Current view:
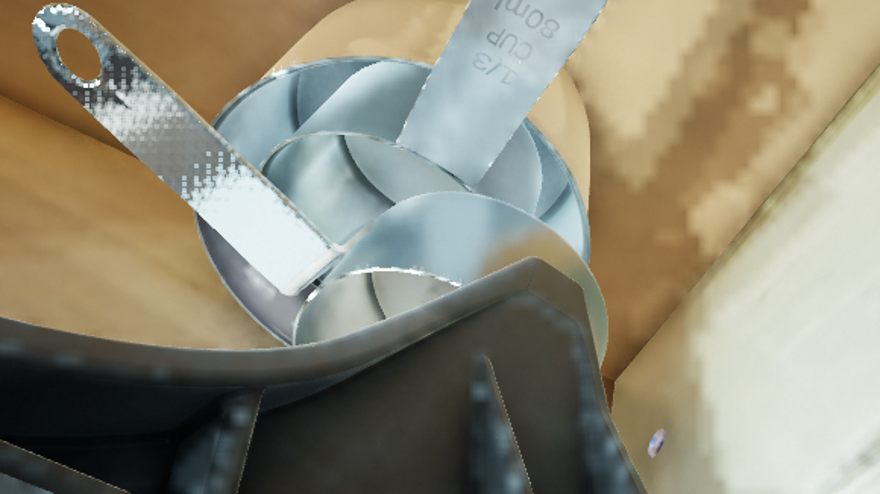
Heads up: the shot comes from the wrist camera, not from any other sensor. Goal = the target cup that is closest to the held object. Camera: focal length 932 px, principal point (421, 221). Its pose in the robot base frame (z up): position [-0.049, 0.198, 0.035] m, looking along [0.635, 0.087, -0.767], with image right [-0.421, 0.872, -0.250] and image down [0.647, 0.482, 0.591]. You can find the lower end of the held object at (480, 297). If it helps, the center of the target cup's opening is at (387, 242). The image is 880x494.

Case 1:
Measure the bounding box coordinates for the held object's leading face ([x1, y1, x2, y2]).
[364, 188, 606, 394]
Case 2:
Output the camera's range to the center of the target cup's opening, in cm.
19.2 cm
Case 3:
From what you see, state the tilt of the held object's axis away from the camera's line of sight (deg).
44.1
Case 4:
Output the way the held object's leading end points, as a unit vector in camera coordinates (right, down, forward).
[0.38, -0.55, 0.74]
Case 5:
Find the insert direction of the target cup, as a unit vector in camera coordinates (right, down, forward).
[0.25, -0.59, 0.77]
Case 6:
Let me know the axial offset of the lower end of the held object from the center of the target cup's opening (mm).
4.5
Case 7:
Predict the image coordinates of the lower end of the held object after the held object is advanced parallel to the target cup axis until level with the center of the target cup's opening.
(484, 283)
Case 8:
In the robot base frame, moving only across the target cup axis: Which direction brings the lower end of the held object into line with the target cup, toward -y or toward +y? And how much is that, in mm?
21.5 mm -y
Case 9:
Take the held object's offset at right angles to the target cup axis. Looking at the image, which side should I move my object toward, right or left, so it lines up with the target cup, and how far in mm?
Left, 21.7 mm
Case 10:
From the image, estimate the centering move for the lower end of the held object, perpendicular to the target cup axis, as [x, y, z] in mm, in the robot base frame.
[3.1, -21.5, 0.0]
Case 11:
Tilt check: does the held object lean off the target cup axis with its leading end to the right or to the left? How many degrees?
7.9 degrees right
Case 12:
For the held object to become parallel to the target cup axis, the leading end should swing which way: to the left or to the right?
Left
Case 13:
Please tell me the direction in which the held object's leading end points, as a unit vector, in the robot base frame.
[-0.04, 0.13, -0.99]
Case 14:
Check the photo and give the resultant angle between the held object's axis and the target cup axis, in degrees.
7.9
